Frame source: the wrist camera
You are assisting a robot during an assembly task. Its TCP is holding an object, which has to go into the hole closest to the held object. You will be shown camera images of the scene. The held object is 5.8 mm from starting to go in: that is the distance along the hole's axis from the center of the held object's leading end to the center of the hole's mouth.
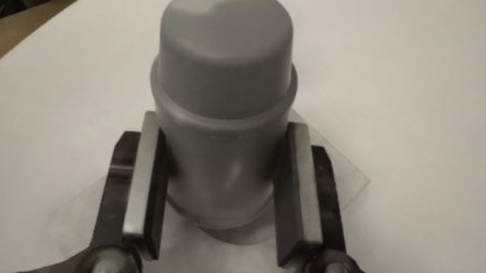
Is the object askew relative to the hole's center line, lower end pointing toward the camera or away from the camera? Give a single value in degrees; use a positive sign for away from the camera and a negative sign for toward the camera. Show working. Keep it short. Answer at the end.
If it were straight, the object would be seen about 19° from end-on
It's seen about 29° from end-on
Its upper end leans 29 - 19 = 10° away from the camera, so its lower end points toward the camera
=> -10
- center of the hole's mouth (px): (242, 179)
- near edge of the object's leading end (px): (207, 229)
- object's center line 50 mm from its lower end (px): (227, 77)
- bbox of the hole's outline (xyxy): [179, 123, 304, 245]
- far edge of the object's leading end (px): (228, 126)
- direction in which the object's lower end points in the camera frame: [-0.07, 0.59, 0.81]
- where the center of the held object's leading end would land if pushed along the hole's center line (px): (218, 177)
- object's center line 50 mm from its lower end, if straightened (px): (223, 105)
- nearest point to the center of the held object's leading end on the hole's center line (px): (243, 174)
